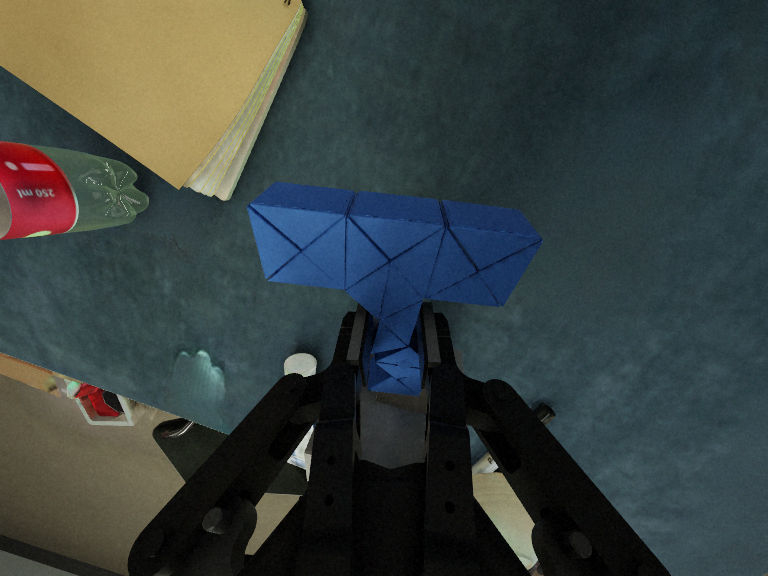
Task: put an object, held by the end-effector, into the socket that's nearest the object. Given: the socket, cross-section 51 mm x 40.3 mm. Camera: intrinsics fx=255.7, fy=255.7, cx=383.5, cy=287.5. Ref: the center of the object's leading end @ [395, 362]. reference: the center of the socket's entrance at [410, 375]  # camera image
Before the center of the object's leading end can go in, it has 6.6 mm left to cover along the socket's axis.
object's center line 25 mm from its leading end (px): [400, 340]
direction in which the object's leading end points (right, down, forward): [-0.09, 0.75, 0.66]
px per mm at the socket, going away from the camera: 1.2
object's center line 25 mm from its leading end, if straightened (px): [401, 338]
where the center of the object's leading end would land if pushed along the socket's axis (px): [394, 368]
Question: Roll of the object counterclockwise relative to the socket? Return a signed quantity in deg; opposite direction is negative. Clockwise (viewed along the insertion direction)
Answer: 8
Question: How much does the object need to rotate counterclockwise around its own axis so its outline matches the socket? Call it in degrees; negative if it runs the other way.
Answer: -8
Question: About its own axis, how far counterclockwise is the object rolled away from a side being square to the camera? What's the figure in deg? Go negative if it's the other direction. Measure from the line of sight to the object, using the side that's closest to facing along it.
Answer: 10
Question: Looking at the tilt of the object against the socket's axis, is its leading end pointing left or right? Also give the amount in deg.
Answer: 1° right
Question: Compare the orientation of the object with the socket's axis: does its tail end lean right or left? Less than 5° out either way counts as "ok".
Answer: ok
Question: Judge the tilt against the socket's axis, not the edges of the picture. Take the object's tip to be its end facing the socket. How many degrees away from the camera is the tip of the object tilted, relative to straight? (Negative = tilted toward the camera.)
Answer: 6°
